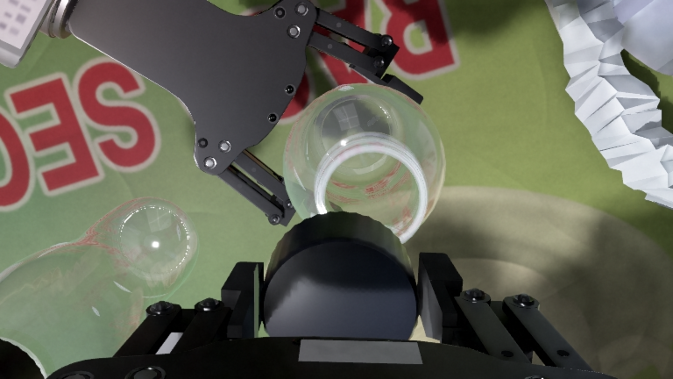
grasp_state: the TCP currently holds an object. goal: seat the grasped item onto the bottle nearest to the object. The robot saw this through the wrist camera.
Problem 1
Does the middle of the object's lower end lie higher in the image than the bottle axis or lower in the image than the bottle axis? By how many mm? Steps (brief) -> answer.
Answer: Leading end at (339, 278), bottle at (372, 200)
Gap along the axis ≈ 16.0 mm
Pushed straight on, it lands at (339, 261)
Its miss has a component of 61.2 px down in the image
Scale that way ≈ 3.22 px/mm
Offset = 61.2 / 3.22 = 19.0 mm
=> 19.0 mm lower
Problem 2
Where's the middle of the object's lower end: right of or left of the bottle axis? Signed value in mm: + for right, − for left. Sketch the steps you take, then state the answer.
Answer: Leading end at (339, 278), bottle at (372, 200)
Gap along the axis ≈ 16.0 mm
Pushed straight on, it lands at (339, 261)
Its miss has a component of 32.8 px left
Scale that way ≈ 3.32 px/mm
Offset = 32.8 / 3.32 = 9.9 mm
=> -9.9
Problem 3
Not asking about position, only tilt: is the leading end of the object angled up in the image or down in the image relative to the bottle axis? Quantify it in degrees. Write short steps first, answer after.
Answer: Leading end at (339, 278)
10 mm back along its center line: (339, 296)
If it were straight, that would be at (340, 291)
The difference has a component of 5.2 px down in the image
At about 3.64 px/mm, that's 5.2 / 3.64 = 1.4 mm
Its back end leans asin(1.4 / 10) = 8° that way, so its leading end points up in the image
=> 8° up
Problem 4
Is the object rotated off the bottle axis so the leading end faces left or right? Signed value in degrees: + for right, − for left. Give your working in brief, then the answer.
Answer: Leading end at (339, 278)
10 mm back along its center line: (339, 296)
If it were straight, that would be at (340, 291)
The difference has a component of 0.3 px left
At about 3.83 px/mm, that's 0.3 / 3.83 = 0.1 mm
Its back end leans asin(0.1 / 10) = 1° that way, so its leading end points right
=> 1
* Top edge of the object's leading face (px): (339, 210)
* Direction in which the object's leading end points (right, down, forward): [0.01, -0.32, 0.95]
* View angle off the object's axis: 27°
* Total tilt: 8°
